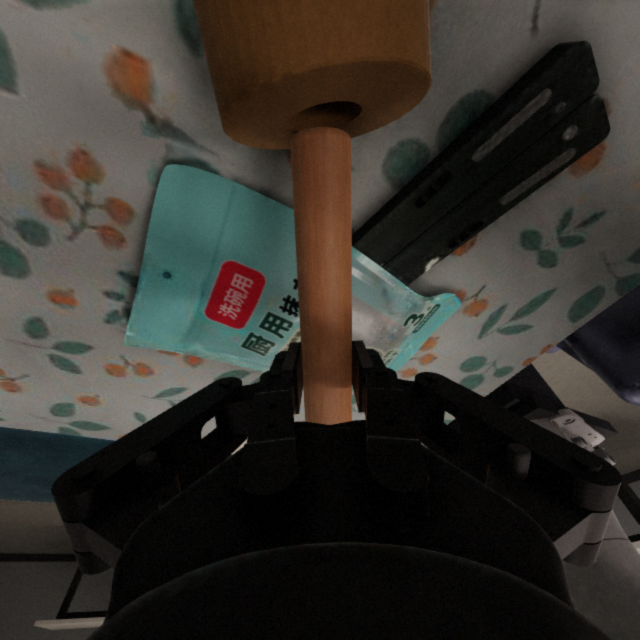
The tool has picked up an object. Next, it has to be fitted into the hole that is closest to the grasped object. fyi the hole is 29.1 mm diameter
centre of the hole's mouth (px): [324, 118]
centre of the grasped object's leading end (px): [320, 135]
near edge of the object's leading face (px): [318, 125]
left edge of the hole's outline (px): [288, 126]
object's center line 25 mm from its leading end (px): [322, 198]
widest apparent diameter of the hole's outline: 75 px
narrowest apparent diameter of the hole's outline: 26 px
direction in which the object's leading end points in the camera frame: [-0.03, -0.95, -0.30]
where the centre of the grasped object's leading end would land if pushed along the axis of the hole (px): [319, 127]

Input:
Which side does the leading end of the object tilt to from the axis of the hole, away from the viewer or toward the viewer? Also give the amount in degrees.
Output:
1° away

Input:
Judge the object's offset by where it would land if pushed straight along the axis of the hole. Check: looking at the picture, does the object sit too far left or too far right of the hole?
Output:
Too far left

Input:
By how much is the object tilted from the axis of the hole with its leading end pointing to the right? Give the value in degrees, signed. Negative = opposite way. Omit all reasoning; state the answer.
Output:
8

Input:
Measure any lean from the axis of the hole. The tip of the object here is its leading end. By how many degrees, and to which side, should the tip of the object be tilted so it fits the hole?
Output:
8° to the left

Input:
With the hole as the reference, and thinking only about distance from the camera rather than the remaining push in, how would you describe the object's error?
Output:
Further from the camera than the target

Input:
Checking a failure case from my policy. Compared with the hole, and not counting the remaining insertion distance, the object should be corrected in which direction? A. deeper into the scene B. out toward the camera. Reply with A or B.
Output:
B
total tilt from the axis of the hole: 8°
